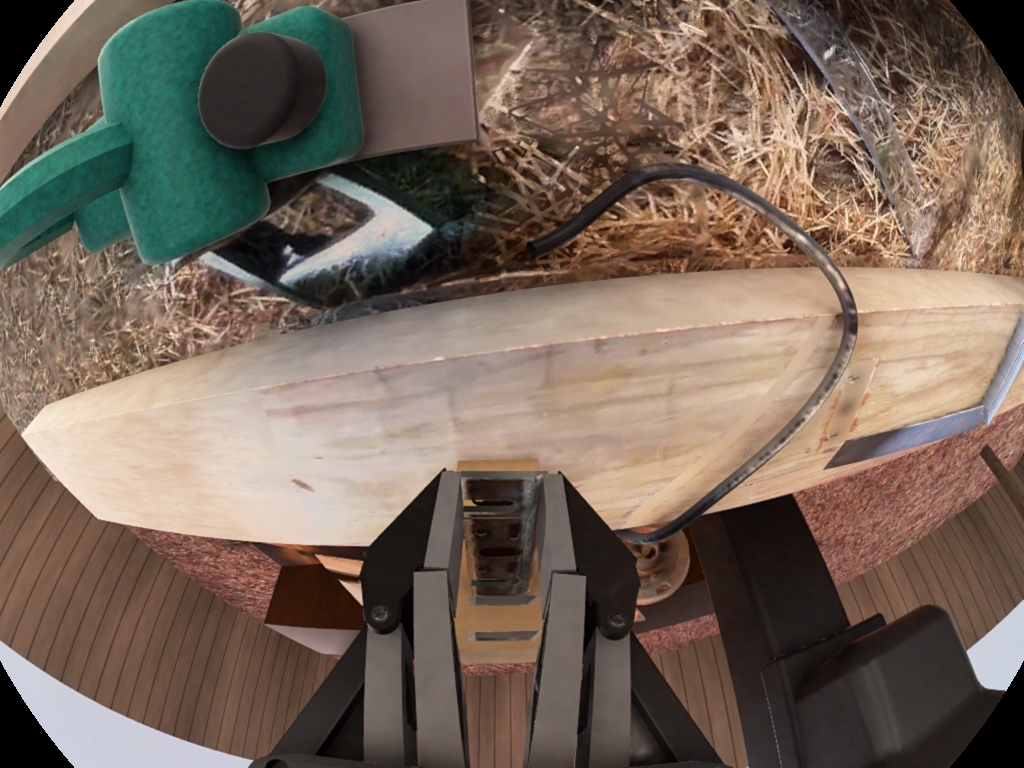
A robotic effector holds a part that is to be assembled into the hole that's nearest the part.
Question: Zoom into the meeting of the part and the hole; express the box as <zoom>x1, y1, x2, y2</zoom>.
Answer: <zoom>430, 460, 600, 630</zoom>
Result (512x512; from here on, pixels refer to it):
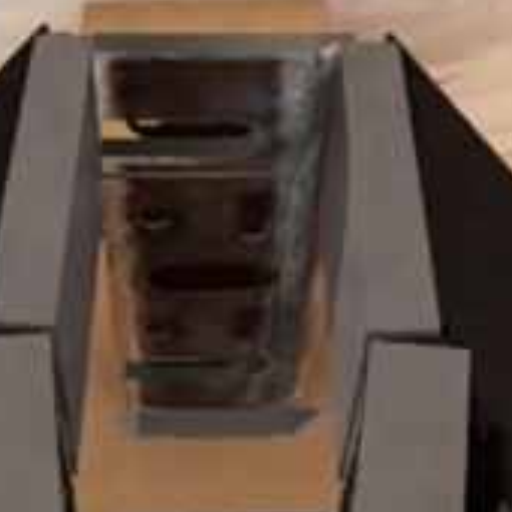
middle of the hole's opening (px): [230, 423]
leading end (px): [215, 403]
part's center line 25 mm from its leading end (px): [218, 323]
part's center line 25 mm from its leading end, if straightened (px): [208, 333]
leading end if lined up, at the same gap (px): [230, 420]
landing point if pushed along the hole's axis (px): [215, 406]
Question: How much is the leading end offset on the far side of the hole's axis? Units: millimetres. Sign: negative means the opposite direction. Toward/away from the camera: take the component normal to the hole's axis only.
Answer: 3
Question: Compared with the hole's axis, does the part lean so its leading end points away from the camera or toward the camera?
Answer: toward
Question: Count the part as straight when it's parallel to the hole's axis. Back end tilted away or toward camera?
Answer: away
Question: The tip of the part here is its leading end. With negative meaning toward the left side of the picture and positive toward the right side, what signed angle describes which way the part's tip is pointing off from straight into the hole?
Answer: -3°
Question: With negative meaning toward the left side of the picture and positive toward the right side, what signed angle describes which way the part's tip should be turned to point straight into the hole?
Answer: +3°
